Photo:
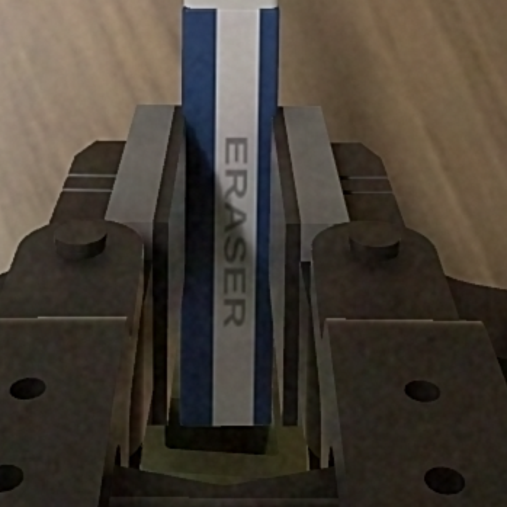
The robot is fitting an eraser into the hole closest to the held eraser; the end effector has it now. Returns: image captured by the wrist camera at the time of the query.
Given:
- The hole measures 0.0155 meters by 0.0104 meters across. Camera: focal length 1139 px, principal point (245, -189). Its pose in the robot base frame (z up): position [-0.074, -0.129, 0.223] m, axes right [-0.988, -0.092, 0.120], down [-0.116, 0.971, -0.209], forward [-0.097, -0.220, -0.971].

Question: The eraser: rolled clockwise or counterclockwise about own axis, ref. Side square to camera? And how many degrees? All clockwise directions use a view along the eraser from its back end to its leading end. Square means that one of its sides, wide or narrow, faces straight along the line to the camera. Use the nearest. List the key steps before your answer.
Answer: Across its leading end, its midline runs from (180, 410) to (271, 409)
Square to the camera, that would run from (180, 409) to (271, 410)
So it's rolled about 1° counterclockwise
Answer: Counterclockwise, 1°

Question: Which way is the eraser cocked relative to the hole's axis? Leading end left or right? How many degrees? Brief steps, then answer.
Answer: Leading end at (225, 409)
50 mm back along its center line: (229, 58)
If it were straight, that would be at (274, 60)
The difference has a component of 44.0 px left
At about 7.67 px/mm, that's 44.0 / 7.67 = 5.7 mm
Its back end leans asin(5.7 / 50) = 7° that way, so its leading end points right
Answer: Right, 7°

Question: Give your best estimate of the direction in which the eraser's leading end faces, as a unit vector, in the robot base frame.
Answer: [-0.12, 0.93, -0.34]

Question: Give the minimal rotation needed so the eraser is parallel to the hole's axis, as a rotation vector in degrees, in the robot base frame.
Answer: [0, -2, -6]

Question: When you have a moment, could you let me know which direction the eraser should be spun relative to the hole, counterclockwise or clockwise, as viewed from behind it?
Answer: Counterclockwise

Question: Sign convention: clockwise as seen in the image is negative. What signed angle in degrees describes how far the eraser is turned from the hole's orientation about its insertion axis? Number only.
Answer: -2

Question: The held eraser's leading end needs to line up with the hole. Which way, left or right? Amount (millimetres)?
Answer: Left, 0.4 mm

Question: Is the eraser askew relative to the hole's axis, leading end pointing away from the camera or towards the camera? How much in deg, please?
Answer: Away, 1°

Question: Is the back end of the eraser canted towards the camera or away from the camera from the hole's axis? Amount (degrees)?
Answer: Towards, 1°

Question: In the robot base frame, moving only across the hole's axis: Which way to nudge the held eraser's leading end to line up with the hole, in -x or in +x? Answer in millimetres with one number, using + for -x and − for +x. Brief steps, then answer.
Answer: Move right ≈ -0.4 mm, along [-0.99, 0.05, 0.14]
Move away from the camera ≈ 1.8 mm, along [-0.15, -0.35, -0.93]
x: -0.4 × -0.99 + 1.8 × -0.15 = 0.1 mm
Answer: -0.1

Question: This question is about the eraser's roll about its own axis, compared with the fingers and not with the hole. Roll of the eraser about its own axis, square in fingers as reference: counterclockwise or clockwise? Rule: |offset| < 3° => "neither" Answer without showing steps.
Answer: neither

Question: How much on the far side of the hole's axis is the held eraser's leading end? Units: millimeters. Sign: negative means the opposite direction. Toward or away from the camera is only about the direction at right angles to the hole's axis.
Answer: -1.8

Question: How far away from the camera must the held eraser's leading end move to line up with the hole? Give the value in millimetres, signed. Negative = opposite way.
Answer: +1.8
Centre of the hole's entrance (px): (220, 426)
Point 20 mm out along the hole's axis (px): (238, 292)
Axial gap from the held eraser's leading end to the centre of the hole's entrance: 3.8 mm
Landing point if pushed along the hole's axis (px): (222, 435)
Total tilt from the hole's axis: 7°
